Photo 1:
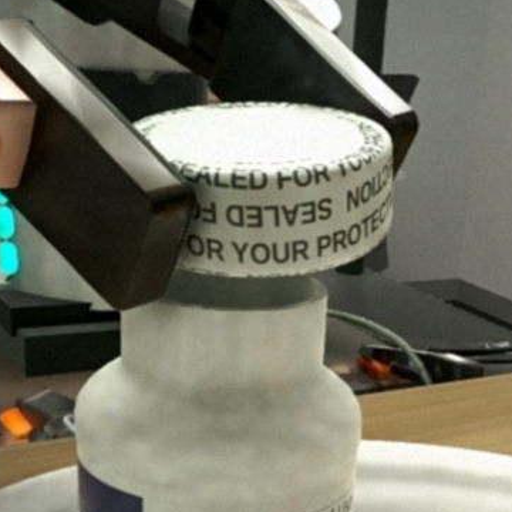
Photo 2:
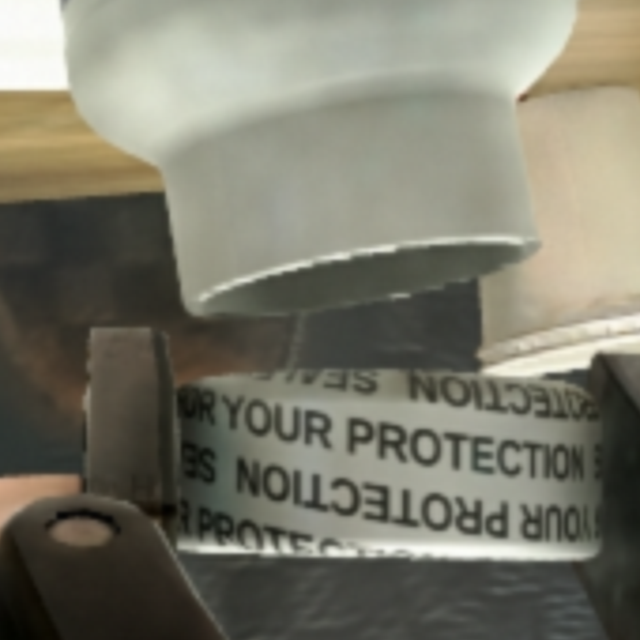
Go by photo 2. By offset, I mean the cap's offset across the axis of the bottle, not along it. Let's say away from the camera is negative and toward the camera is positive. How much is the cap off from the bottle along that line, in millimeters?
-6 mm
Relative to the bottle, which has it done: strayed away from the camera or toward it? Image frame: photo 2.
away
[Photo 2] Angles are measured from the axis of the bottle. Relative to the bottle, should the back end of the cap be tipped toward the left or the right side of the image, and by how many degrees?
Toward the right side, 10 degrees
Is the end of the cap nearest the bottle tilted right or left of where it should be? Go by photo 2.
right
